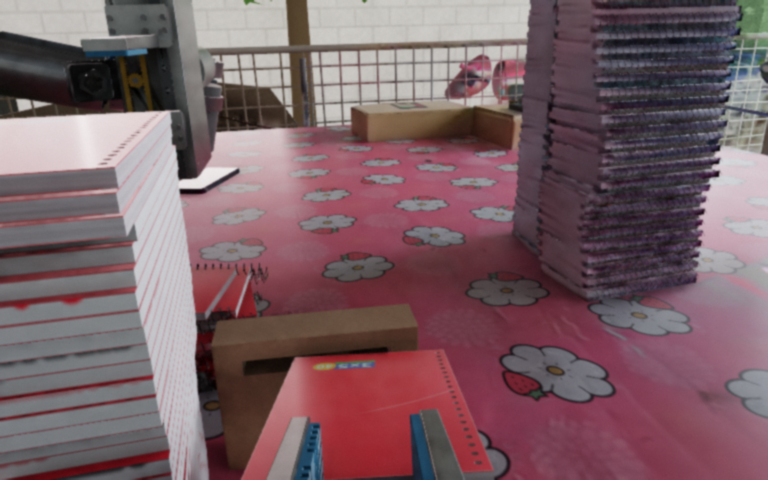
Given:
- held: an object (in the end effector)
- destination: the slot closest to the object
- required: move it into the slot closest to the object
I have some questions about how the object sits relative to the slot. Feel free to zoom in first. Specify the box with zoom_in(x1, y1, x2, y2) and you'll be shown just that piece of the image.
zoom_in(110, 100, 490, 480)
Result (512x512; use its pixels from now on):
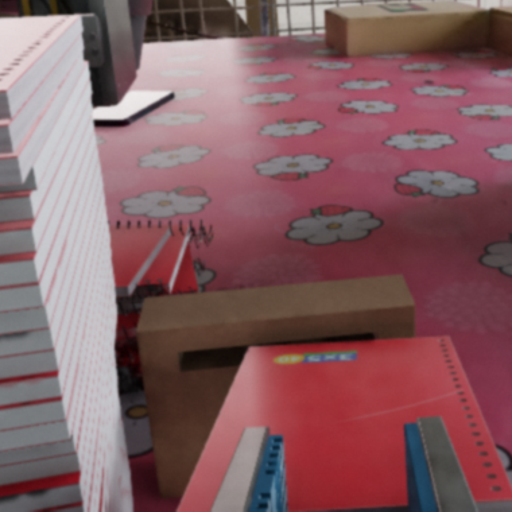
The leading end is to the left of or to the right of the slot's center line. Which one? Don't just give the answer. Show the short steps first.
Leading end at (349, 348), slot at (280, 351)
Gap along the axis ≈ 18.6 mm
Pushed straight in, it lands at (343, 325)
Its miss has a component of 66.8 px to the right
Scale that way ≈ 2.38 px/mm
Offset = 66.8 / 2.38 = 28.1 mm
Answer: Right
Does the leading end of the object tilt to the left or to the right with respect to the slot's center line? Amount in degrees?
6° right
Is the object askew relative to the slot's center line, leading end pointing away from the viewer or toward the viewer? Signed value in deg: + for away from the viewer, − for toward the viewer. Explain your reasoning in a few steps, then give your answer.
If it were straight, the object would be seen about 32° from end-on
It's seen about 18° from end-on
Its rear end leans 32 - 18 = 14° toward the viewer, so its leading end points away from the viewer
Answer: 14
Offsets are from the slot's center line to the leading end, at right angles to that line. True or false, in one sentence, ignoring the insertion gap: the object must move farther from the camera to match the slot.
True, it must move farther from the camera.
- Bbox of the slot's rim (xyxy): [177, 331, 378, 371]
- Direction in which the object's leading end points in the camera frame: [-0.02, -0.10, 0.99]
